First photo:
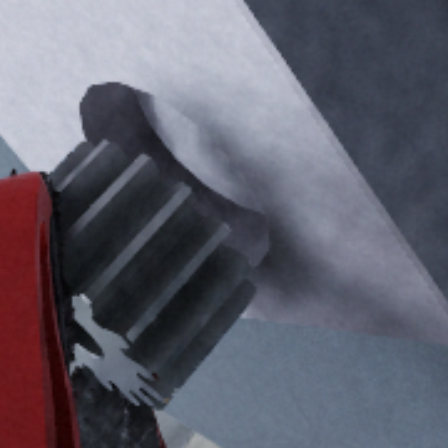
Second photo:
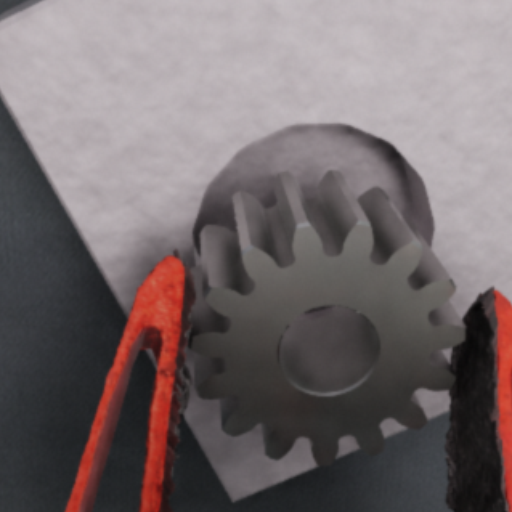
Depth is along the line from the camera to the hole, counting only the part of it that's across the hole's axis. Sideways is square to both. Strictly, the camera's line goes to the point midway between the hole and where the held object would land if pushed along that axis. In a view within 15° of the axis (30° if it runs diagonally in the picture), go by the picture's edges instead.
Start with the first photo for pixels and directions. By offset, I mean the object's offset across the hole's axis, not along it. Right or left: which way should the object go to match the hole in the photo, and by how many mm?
Left, 5 mm
